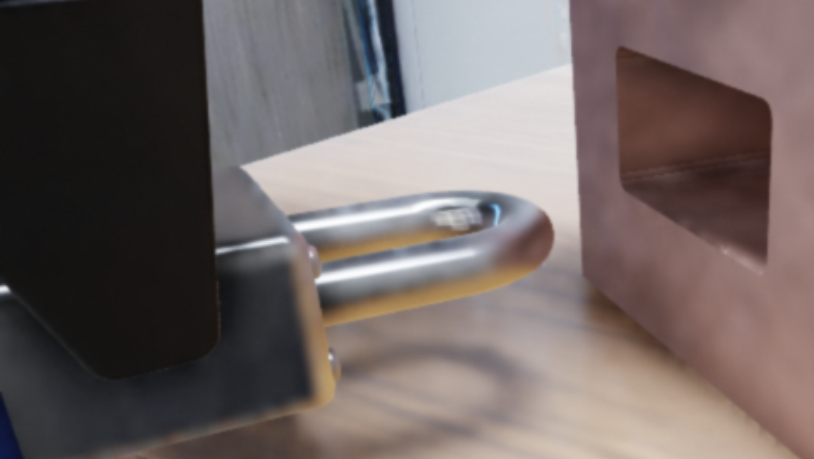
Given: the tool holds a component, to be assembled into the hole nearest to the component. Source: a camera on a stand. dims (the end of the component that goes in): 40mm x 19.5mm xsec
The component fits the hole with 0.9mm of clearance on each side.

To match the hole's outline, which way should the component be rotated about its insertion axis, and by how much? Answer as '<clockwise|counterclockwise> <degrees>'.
clockwise 4

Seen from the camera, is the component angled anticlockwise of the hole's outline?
Yes

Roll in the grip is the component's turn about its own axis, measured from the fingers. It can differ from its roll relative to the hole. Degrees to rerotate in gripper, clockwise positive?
-4°

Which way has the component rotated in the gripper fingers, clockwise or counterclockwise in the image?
Clockwise

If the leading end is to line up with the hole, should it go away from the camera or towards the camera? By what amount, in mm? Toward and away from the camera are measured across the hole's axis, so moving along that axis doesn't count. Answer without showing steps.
Towards, 8 mm

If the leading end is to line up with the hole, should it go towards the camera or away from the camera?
Towards

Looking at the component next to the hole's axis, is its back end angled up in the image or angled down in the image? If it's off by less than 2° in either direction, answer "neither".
neither

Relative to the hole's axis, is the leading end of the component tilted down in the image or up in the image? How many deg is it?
Up, 1°

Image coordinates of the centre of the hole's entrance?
(684, 151)

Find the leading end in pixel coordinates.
(544, 221)

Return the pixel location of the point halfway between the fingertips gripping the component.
(134, 310)

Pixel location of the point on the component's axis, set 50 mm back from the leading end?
(132, 299)

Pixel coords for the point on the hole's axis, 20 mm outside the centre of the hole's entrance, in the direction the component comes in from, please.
(541, 173)

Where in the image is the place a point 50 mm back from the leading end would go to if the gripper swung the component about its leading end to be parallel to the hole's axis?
(130, 292)

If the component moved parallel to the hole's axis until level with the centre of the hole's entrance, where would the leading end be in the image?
(666, 200)
